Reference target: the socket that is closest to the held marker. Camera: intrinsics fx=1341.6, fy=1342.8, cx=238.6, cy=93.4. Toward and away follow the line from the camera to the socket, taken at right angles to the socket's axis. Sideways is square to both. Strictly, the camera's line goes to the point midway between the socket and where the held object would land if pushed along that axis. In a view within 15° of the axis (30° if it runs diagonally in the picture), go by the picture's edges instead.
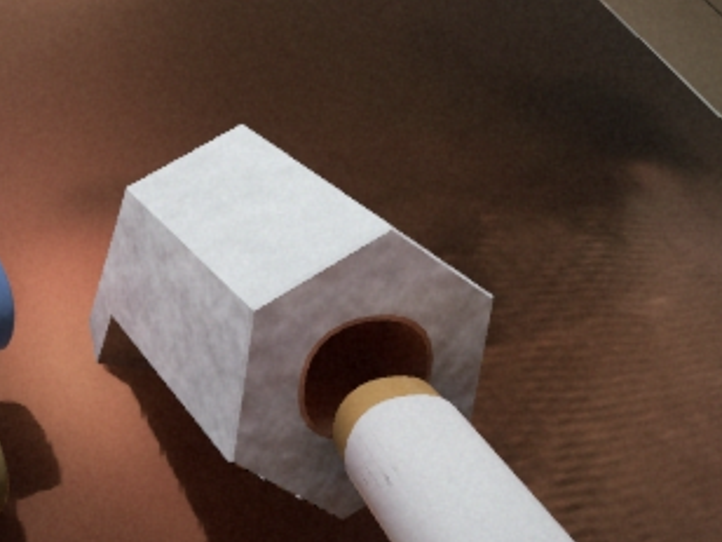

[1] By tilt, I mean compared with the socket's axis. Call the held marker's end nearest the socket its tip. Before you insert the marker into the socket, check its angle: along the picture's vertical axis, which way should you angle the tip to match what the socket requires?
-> Down
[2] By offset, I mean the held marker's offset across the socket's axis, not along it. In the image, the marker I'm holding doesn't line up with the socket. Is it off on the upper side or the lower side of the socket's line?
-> lower
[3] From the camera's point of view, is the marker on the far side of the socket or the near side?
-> The far side
